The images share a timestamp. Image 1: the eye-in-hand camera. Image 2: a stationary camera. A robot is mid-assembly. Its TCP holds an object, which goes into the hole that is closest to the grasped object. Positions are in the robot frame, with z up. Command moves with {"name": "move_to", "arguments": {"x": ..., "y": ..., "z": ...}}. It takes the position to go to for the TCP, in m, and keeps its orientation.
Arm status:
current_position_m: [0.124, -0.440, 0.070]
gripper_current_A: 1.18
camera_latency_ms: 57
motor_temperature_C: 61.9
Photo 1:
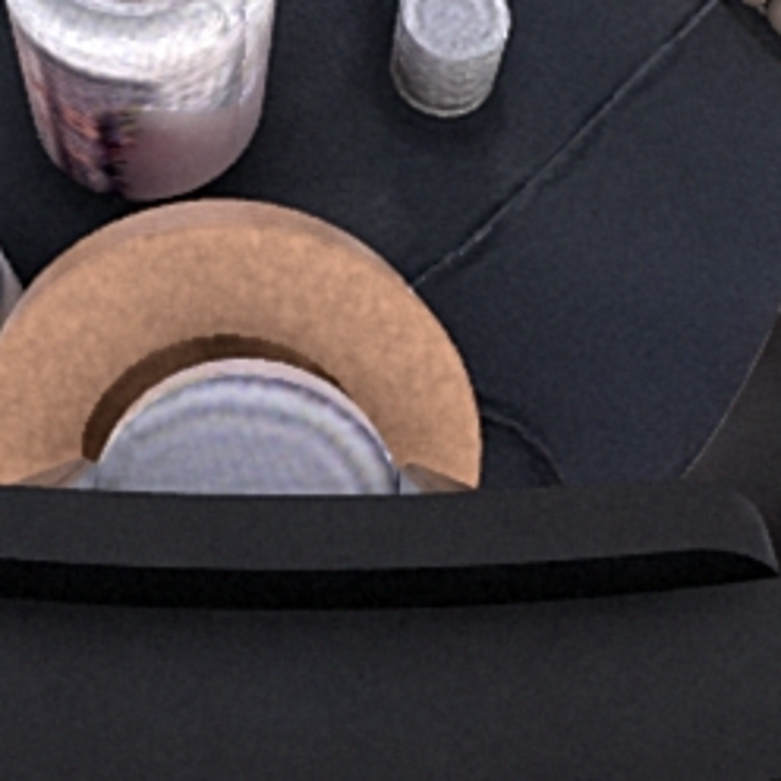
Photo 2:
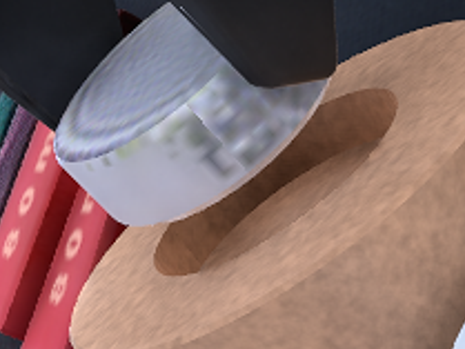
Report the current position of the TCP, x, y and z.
[0.124, -0.440, 0.070]
